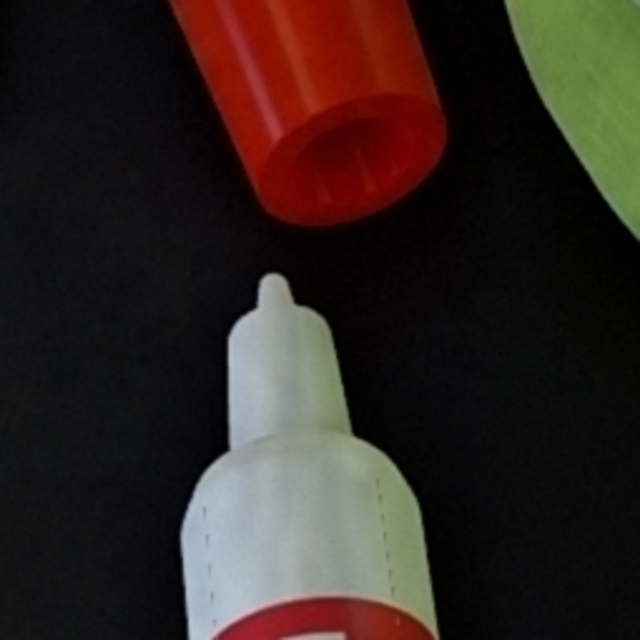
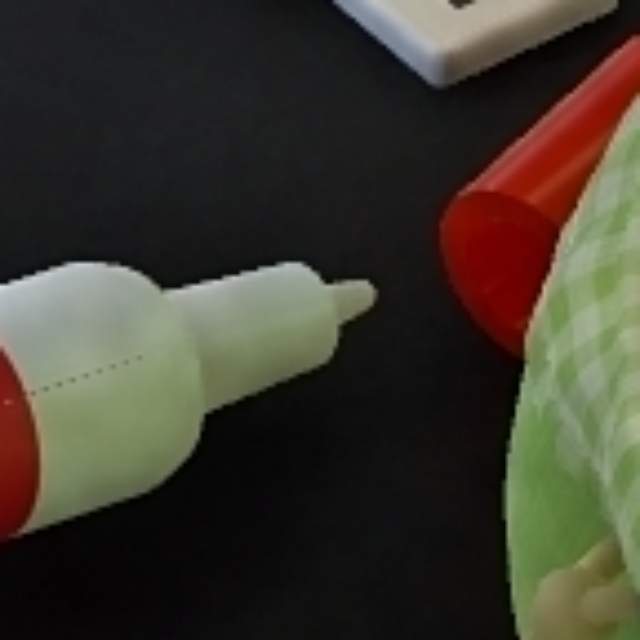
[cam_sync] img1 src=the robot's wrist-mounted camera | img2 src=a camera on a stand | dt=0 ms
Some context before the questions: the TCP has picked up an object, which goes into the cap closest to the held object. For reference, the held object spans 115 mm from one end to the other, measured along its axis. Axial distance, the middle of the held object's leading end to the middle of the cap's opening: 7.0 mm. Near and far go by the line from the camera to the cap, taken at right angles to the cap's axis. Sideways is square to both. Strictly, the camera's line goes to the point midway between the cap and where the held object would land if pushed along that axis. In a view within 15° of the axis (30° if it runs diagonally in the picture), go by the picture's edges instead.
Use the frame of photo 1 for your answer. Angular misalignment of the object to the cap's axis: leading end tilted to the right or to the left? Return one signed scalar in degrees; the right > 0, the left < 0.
10
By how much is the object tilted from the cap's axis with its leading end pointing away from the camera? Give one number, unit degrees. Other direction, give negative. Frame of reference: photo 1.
13
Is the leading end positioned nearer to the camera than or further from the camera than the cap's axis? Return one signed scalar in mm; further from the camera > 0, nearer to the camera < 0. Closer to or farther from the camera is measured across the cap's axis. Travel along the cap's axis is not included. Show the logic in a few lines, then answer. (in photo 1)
Photo 1: leading end at (273, 280), cap at (353, 163)
Photo 2: leading end at (369, 292), cap at (522, 281)
Let g be the gap along the axis, d the offset away from photo 1's camera, and s the offset to the right in photo 1
s ≈ -9.3 mm
In photo 1 it looks 5.9 mm out along the axis: 0.83 g + 0.56 d + 0.02 s = 5.9
In photo 2 it looks -6.5 mm across the axis (down is positive): 0.68 d + 0.73 s = -6.5
Solving: g = 7.0 mm, d = 0.4 mm
=> 0.4
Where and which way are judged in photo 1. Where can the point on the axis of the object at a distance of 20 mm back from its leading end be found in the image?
(295, 476)
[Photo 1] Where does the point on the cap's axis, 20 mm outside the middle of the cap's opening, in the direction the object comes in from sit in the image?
(433, 371)
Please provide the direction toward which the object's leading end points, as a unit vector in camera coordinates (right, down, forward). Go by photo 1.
[-0.10, -0.87, 0.49]
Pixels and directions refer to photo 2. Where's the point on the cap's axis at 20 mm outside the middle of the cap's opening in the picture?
(350, 418)
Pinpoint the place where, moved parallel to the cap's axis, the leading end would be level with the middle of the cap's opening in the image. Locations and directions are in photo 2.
(428, 246)
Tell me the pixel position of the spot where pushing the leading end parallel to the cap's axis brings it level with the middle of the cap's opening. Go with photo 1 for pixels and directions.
(246, 209)
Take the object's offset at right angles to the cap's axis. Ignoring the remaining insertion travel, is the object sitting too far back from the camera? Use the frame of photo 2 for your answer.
Yes.
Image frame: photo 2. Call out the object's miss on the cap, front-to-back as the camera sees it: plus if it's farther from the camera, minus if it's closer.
+6.6 mm
